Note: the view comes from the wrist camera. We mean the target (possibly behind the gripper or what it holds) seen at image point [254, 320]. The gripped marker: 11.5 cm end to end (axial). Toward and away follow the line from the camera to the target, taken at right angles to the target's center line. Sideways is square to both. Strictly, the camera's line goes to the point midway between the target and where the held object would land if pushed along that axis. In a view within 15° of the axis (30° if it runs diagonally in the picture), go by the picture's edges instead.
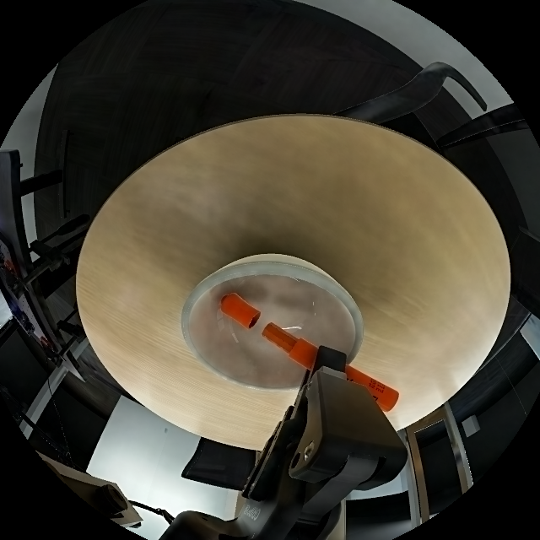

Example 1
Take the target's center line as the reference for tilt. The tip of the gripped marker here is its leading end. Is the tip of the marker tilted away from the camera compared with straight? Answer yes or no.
yes
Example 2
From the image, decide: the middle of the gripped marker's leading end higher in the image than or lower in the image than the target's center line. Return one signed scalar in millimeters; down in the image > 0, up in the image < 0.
0.1
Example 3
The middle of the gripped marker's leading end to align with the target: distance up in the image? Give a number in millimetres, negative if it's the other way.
0.1
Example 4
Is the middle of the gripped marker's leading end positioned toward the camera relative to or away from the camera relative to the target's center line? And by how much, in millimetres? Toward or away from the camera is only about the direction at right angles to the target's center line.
Can't tell exactly from this view: probably between 2.0 mm toward and 12.0 mm away. A closer look or another angle would help.
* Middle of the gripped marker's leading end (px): (267, 329)
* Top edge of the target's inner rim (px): (259, 312)
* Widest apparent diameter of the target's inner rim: 18 px
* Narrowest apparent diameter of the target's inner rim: 5 px
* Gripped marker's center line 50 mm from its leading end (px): (320, 363)
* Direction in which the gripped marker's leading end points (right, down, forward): [-0.79, -0.43, 0.44]
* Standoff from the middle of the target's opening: 11.6 mm
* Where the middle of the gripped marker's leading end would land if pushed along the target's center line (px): (255, 321)
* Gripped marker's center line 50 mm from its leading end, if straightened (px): (320, 362)
